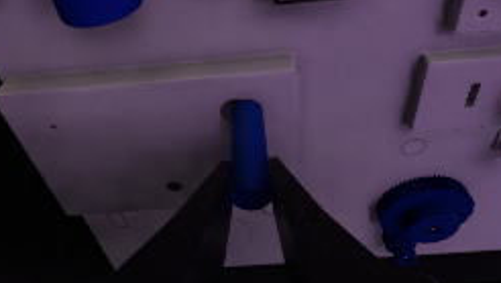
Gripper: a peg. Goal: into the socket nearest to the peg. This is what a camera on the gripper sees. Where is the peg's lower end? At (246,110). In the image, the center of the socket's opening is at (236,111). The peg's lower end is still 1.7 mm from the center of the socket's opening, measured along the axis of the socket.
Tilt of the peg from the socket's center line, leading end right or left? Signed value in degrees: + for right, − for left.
0

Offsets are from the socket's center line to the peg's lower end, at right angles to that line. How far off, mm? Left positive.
-5.3 mm

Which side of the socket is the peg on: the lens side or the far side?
the lens side

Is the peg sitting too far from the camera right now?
No
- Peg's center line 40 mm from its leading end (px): (250,179)
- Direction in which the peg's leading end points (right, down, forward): [-0.02, -0.57, 0.82]
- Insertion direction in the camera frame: [-0.01, -0.56, 0.83]
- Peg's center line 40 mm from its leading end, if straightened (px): (250,179)
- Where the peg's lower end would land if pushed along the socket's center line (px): (246,108)
